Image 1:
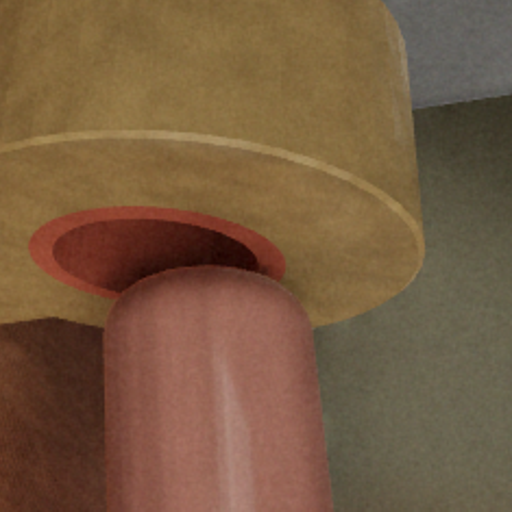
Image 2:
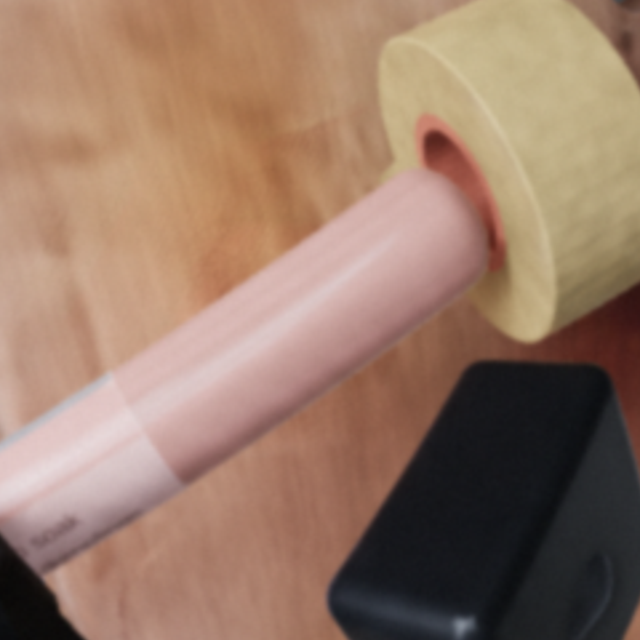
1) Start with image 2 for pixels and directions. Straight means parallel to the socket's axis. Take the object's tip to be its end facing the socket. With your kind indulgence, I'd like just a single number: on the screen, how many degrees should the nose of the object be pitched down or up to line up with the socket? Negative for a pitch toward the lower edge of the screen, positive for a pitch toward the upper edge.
-9.1°
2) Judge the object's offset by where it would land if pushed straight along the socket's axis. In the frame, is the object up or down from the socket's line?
It's down from the line in the frame.
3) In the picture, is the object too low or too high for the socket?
It's too low in the picture.
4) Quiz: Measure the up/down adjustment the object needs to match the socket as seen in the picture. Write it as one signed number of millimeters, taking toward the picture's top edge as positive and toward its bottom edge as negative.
+3.4 mm
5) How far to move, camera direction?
6.9 mm away from the camera.
